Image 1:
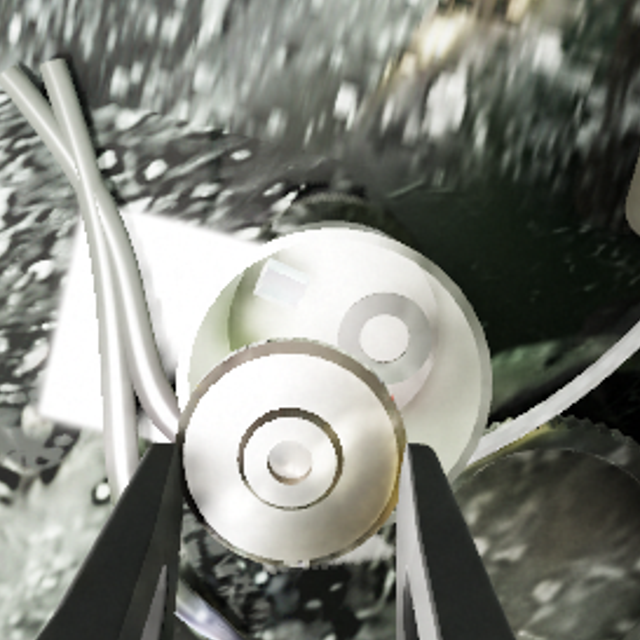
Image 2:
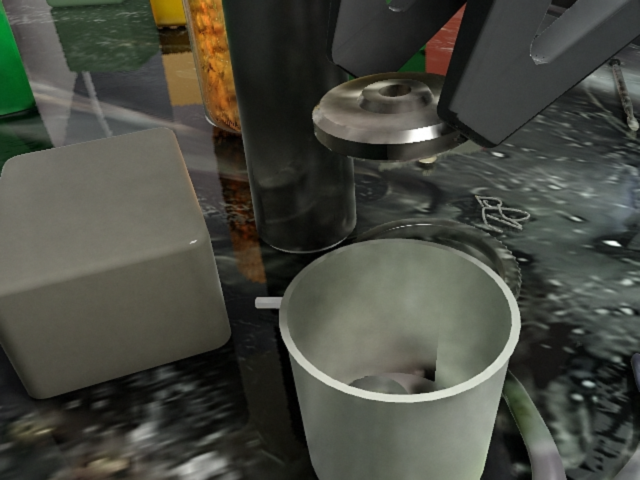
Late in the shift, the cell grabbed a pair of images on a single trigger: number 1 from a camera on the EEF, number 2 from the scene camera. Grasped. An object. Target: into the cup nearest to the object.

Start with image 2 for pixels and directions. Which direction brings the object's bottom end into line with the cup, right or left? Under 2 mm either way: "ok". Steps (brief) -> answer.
Leading end at [395, 126], cup at [396, 306]
Gap along the axis ≈ 52.5 mm
Pushed straight in, it lands at [394, 327]
Its miss has a component of 1.4 px left
Scale that way ≈ 4.06 px/mm
Offset = 1.4 / 4.06 = 0.3 mm
Answer: ok

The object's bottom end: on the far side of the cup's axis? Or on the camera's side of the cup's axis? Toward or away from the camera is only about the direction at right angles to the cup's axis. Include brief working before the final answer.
Image 2: leading end at [395, 126], cup at [396, 306]
Image 1: leading end at [291, 447], cup at [333, 386]
Let g be the gap along the axis, d the offset away from image 2's camera, and s the offset to the right in image 2
s ≈ -0.3 mm
In image 2 it looks 33.9 mm out along the axis: 0.74 g + 0.67 d = 33.9
In image 1 it looks -5.7 mm across the axis (right is positive): 0.78 d - 0.62 s = -5.7
Solving: g = 52.6 mm, d = -7.5 mm
Answer: camera's side

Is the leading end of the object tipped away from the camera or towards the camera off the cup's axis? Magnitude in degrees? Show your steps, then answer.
If it were straight, the object would be seen about 66° from end-on
It's seen about 65° from end-on
Its rear end leans 66 - 65 = 1° towards the camera, so its leading end points away from the camera
Answer: 1° away
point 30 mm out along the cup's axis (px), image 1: [333, 433]
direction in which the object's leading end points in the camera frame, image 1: [0.05, -0.16, 0.99]
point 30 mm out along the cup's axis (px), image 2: [397, 205]
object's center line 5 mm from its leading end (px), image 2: [395, 101]
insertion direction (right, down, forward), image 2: [0.07, 0.82, 0.57]
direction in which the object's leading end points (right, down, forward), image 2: [0.10, 0.81, 0.58]
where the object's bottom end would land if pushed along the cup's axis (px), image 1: [302, 360]
